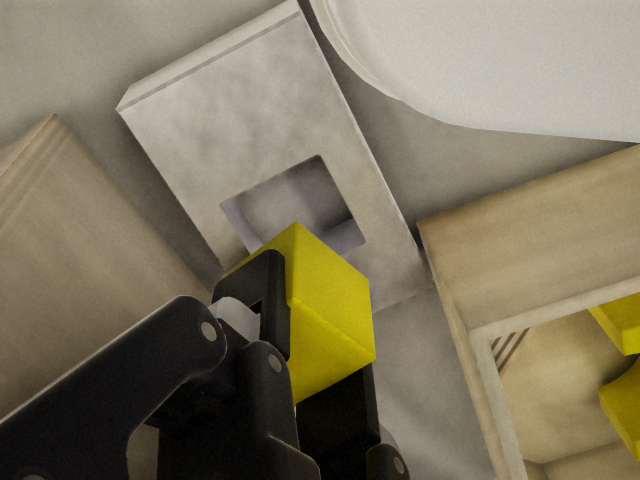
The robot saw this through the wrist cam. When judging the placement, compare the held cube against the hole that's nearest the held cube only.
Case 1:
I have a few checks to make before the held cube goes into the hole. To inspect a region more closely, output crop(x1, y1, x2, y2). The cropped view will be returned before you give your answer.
crop(80, 30, 410, 360)
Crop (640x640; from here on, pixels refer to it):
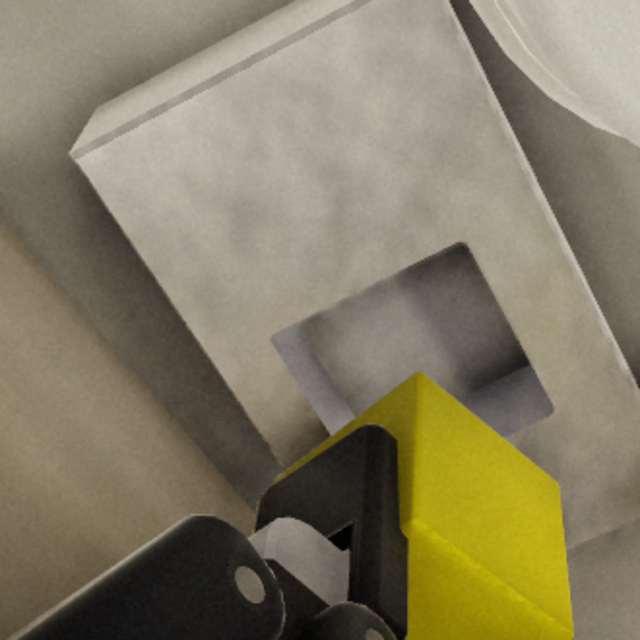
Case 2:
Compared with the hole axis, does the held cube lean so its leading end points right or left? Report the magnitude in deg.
Right, 5 degrees
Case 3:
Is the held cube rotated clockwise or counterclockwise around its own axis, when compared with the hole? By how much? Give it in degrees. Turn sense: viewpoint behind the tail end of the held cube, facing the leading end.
Counterclockwise, 17 degrees
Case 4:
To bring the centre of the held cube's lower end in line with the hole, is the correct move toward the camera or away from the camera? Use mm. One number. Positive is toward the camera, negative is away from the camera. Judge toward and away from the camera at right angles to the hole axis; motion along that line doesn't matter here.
+13
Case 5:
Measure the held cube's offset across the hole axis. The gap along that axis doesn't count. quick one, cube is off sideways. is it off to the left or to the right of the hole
to the left
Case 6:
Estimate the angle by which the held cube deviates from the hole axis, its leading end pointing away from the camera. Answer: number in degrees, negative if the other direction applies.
-11
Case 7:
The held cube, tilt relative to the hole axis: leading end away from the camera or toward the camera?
Toward
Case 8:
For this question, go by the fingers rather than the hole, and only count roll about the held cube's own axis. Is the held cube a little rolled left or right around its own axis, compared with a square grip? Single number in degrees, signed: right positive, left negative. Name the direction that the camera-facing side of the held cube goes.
-5
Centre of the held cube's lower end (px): (417, 479)
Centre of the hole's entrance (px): (415, 375)
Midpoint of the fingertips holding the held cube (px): (411, 544)
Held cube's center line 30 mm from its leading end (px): (413, 638)
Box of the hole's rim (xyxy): [267, 238, 556, 499]
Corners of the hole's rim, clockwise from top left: (267, 336), (464, 238), (556, 412), (372, 499)
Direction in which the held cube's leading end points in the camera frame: [-0.01, -0.64, 0.77]
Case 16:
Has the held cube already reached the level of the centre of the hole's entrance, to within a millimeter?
No
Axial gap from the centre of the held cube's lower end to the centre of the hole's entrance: 7 mm
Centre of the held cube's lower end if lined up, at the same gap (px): (418, 399)
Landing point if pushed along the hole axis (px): (414, 454)
